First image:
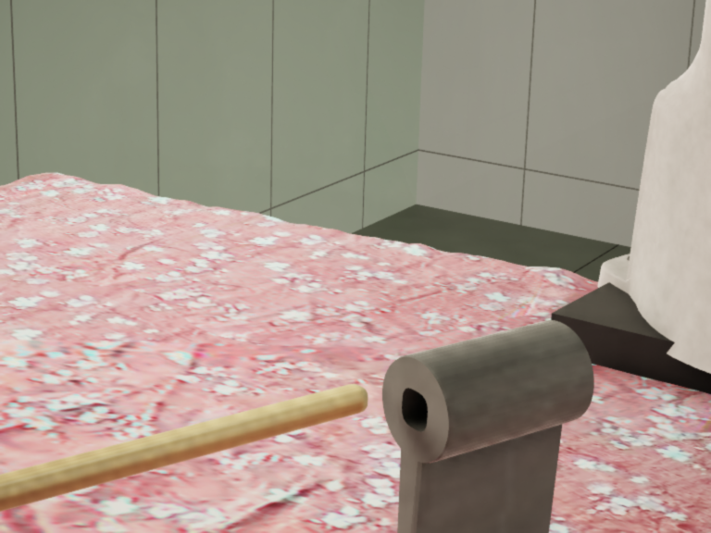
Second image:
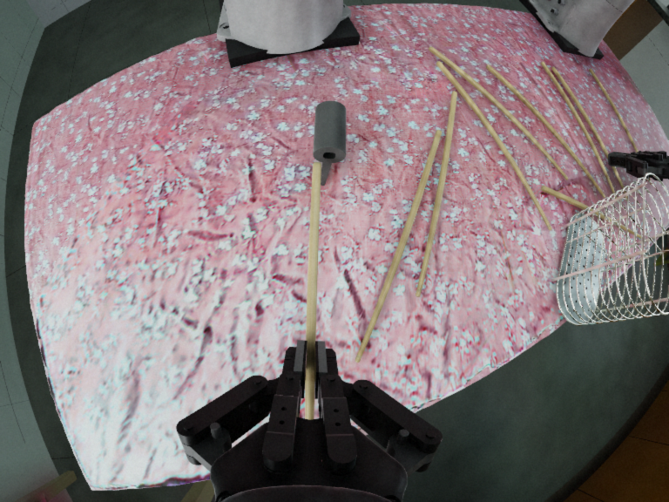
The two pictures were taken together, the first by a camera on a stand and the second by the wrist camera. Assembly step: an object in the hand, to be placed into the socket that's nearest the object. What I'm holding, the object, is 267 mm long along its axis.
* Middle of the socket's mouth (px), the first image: (414, 409)
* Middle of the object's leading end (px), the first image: (364, 396)
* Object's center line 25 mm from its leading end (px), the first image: (279, 418)
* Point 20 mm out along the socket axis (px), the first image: (348, 427)
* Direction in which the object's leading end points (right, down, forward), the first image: [0.81, -0.17, 0.56]
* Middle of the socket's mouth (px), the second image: (329, 155)
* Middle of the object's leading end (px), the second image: (317, 162)
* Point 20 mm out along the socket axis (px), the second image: (328, 177)
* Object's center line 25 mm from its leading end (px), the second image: (315, 191)
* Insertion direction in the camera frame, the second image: [0.02, -0.98, 0.21]
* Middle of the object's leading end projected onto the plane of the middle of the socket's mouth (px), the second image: (317, 153)
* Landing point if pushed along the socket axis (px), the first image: (391, 389)

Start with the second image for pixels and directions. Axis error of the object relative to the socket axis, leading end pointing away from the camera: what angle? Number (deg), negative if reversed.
0

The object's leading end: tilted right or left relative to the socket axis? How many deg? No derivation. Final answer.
0 degrees

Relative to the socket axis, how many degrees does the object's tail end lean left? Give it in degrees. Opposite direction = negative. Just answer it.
0

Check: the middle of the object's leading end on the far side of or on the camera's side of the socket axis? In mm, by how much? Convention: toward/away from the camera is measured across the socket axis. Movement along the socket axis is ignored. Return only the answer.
2.5 mm to the camera's side

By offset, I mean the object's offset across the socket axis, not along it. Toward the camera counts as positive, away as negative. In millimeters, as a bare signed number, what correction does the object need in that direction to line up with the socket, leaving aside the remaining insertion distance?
-2.5

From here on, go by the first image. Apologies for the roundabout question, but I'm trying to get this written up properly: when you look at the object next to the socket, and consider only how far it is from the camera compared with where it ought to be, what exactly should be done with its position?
Move it closer to the camera

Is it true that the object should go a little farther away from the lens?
No
